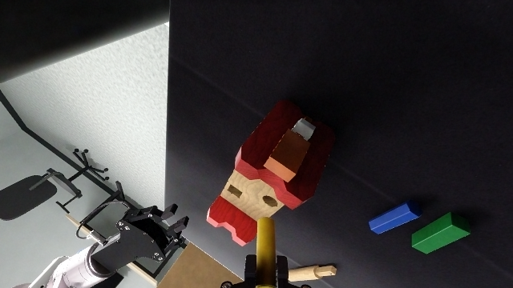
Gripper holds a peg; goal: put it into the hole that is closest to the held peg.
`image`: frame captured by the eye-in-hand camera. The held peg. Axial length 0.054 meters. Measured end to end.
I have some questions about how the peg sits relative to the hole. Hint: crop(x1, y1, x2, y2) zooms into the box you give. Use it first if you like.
crop(190, 158, 320, 288)
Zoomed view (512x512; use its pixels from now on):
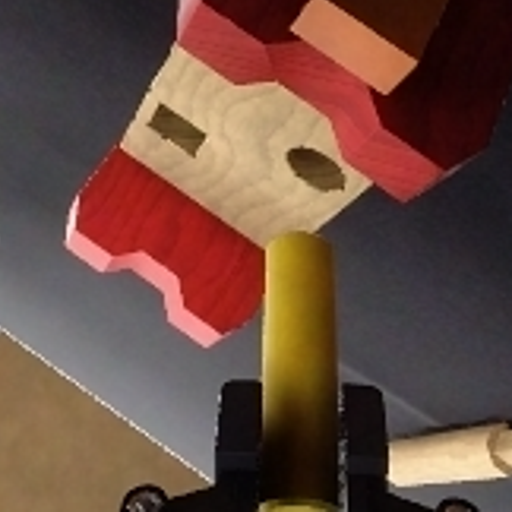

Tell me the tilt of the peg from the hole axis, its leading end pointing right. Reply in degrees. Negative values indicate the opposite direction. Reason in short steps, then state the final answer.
Leading end at (300, 247)
50 mm back along its center line: (299, 493)
If it were straight, that would be at (189, 461)
The difference has a component of 112.1 px right
At about 5.43 px/mm, that's 112.1 / 5.43 = 20.6 mm
Its back end leans asin(20.6 / 50) = 24° that way, so its leading end points left
Answer: -24

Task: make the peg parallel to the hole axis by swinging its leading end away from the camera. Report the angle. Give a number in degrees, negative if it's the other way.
-7

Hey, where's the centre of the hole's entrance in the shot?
(315, 169)

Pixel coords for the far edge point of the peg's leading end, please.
(293, 263)

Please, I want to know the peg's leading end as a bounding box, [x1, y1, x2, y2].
[266, 229, 334, 263]

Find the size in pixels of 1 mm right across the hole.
4.1

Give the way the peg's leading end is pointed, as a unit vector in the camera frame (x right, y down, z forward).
[0.04, -0.67, 0.74]

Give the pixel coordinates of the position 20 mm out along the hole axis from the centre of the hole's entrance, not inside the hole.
(279, 236)

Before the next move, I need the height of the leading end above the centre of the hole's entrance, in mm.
20.2 mm

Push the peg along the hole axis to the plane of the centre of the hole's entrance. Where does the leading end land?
(336, 178)
